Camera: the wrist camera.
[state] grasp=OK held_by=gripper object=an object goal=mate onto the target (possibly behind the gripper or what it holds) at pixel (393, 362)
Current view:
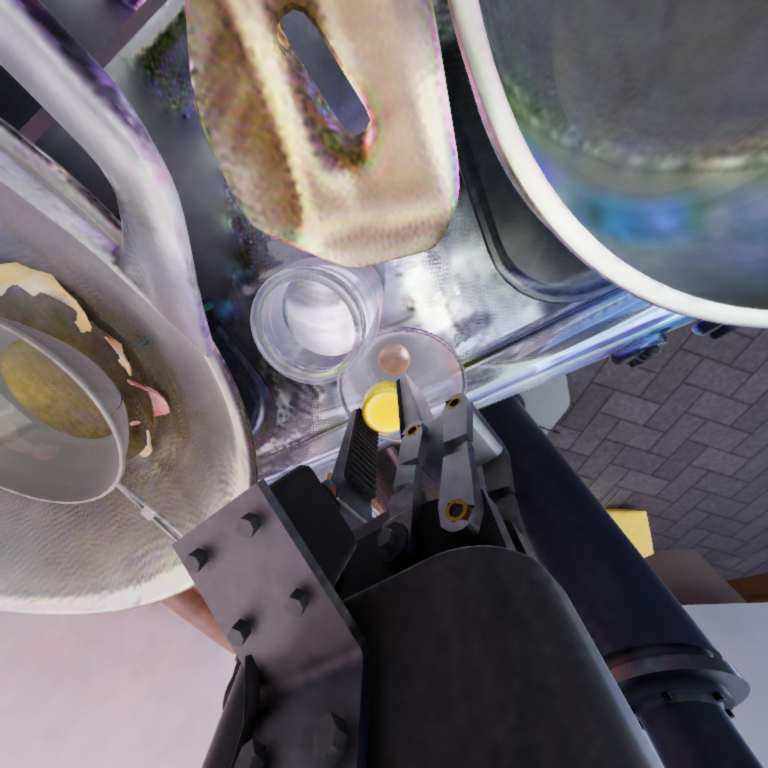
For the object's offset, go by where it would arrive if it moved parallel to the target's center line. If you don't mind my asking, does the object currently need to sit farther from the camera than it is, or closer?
closer
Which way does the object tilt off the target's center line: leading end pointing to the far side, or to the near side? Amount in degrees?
Far side, 1°
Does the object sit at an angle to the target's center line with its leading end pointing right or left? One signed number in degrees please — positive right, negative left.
-4
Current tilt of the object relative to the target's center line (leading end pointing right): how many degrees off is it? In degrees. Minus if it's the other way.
-4
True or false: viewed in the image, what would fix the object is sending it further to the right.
True
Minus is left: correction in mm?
3.3 mm
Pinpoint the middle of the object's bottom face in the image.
(386, 402)
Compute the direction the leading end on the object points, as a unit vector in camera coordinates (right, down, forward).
[-0.03, -0.42, 0.91]
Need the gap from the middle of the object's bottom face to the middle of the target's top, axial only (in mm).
31.1 mm
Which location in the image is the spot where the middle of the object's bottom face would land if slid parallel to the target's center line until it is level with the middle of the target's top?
(388, 382)
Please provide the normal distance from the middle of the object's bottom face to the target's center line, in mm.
17.0 mm
